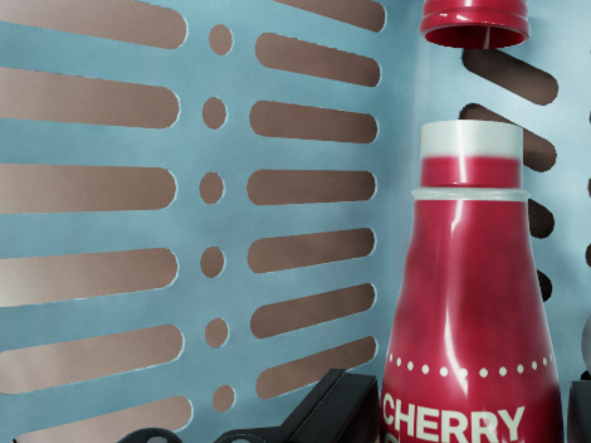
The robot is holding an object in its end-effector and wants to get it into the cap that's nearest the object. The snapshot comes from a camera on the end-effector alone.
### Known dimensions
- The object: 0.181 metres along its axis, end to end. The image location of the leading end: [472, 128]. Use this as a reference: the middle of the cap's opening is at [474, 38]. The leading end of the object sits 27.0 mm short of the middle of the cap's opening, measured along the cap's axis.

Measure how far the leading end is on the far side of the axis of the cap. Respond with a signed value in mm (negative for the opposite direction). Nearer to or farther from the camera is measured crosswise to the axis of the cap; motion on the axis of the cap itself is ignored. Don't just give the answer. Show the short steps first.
Leading end at [472, 128], cap at [474, 38]
Gap along the axis ≈ 27.0 mm
Pushed straight in, it lands at [474, 35]
Its miss has a component of 2.5 px closer to the camera
Scale that way ≈ 0.81 px/mm
Offset = 2.5 / 0.81 = 3.1 mm
=> -3.1
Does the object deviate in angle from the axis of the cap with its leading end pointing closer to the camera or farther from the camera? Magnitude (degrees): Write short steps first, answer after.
If it were straight, the object would be seen about 86° from end-on
It's seen about 81° from end-on
Its tail end leans 86 - 81 = 5° closer to the camera, so its leading end points farther from the camera
=> 5 degrees farther
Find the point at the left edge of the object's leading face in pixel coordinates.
[421, 127]
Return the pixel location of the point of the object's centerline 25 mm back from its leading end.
[470, 217]
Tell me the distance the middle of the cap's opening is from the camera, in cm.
16.5 cm
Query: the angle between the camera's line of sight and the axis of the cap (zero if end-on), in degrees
76
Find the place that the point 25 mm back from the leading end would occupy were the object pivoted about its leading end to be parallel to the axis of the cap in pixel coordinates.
[471, 217]
